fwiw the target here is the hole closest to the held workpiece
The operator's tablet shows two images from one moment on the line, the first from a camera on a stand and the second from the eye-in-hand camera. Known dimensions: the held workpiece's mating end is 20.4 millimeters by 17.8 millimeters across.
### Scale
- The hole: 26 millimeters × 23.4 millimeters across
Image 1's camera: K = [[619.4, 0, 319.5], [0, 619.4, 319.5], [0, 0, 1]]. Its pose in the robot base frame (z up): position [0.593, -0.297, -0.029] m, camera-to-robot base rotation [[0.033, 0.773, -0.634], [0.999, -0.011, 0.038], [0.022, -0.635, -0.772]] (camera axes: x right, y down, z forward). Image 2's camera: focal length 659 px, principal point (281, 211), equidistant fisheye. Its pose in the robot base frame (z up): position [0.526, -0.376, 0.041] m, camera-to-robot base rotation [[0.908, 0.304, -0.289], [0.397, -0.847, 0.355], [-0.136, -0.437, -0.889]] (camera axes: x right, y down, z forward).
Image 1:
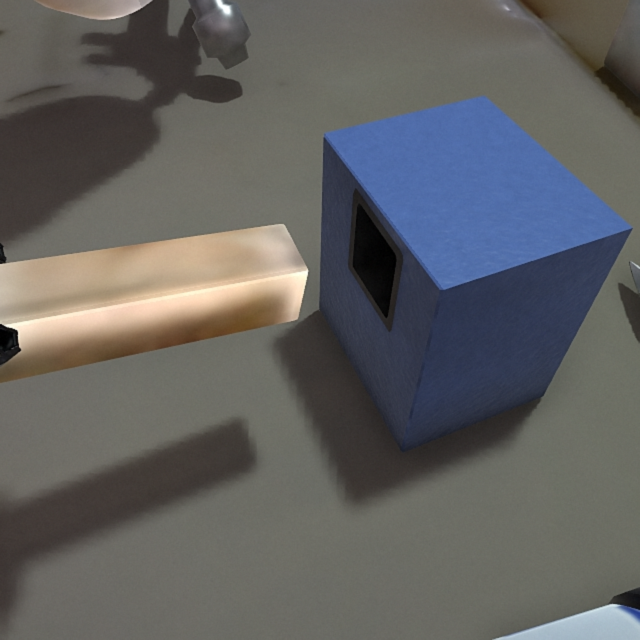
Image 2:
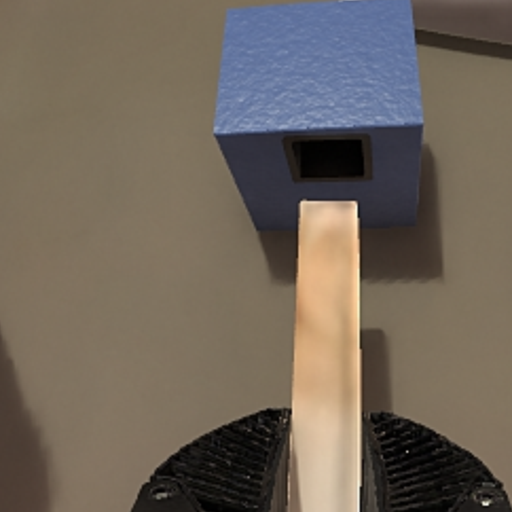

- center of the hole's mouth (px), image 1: (372, 261)
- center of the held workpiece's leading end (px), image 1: (292, 271)
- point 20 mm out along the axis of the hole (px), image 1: (307, 281)
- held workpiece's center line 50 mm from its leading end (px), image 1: (94, 308)
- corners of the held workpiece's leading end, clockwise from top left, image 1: (284, 221), (310, 268), (299, 320), (276, 274)
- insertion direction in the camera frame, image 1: [0.92, -0.30, 0.27]
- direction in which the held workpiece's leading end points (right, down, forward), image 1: [0.90, -0.20, 0.38]
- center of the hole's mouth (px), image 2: (329, 159)
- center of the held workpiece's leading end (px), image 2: (329, 216)
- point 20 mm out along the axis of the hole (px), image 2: (329, 212)
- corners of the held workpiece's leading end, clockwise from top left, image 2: (300, 199), (357, 198), (357, 233), (303, 233)
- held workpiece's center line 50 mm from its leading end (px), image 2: (326, 365)
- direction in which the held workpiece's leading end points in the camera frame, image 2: [0.05, -0.83, 0.56]
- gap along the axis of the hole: 24.5 mm
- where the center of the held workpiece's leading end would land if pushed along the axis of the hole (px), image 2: (329, 150)
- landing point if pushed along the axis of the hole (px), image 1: (375, 247)

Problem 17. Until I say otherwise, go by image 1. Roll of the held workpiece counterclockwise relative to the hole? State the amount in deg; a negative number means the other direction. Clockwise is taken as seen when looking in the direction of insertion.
-3

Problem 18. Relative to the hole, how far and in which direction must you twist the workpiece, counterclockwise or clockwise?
Twist it 3° counterclockwise.

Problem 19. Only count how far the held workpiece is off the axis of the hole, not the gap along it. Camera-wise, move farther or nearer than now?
Farther

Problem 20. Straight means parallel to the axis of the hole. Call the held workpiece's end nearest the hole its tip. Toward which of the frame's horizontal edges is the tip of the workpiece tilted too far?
Toward the bottom edge

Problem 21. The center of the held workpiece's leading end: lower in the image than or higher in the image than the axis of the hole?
higher

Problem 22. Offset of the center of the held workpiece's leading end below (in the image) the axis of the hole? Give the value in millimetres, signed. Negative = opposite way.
-3.6

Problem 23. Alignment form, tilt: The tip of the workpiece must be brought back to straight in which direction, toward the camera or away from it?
The tip must be brought back 6° toward the camera.

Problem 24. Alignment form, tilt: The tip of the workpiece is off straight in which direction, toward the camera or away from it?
The tip is off straight by 6° away from the camera.
